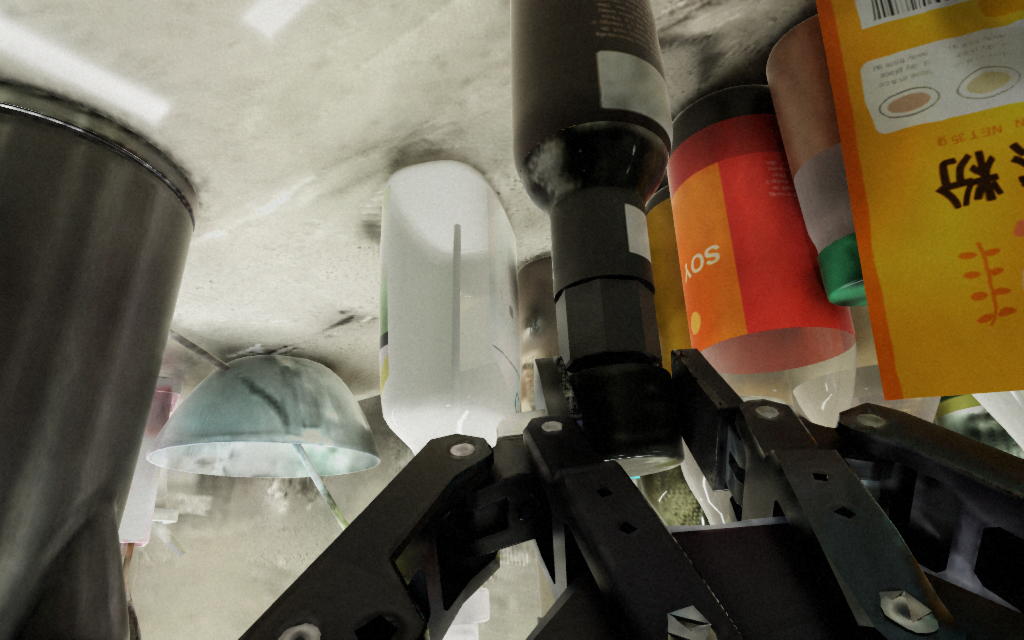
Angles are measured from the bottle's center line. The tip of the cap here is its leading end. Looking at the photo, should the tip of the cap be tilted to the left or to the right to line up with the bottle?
To the right.
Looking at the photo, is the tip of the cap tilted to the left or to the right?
To the left.
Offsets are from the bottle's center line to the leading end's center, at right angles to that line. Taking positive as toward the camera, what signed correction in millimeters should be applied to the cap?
+3.7 mm
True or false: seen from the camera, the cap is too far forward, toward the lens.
False
